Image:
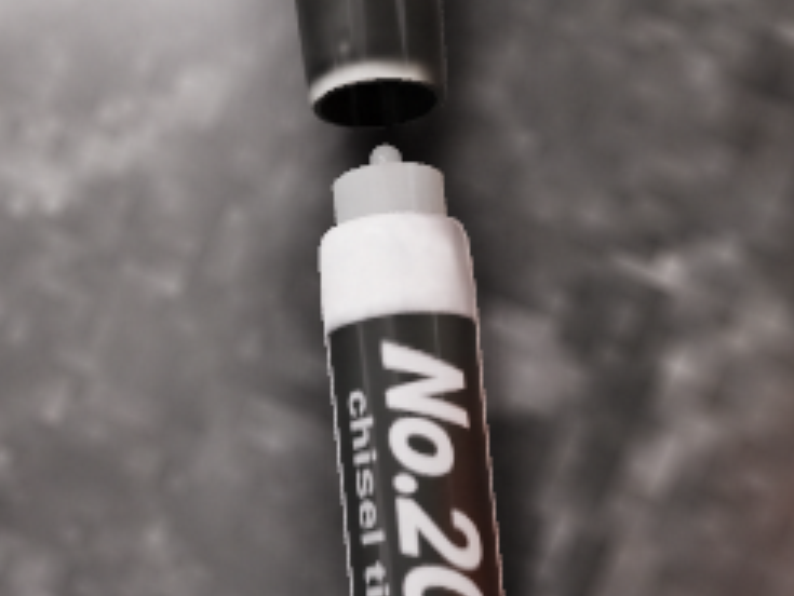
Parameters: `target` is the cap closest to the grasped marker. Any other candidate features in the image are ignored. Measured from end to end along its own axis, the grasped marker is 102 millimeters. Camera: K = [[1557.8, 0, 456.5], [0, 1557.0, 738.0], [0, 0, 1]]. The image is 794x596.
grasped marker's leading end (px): (384, 145)
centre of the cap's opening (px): (378, 104)
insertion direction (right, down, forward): [-0.10, -1.00, -0.02]
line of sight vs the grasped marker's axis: 69°
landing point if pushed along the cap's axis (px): (381, 110)
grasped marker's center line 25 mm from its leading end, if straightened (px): (405, 366)
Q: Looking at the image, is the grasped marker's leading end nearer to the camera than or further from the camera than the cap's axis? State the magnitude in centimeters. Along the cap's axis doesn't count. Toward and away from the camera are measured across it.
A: 0.18 cm further
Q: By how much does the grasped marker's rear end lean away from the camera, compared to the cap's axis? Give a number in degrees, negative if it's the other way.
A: -1
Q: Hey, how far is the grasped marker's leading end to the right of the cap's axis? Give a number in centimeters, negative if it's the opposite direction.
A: 0.02
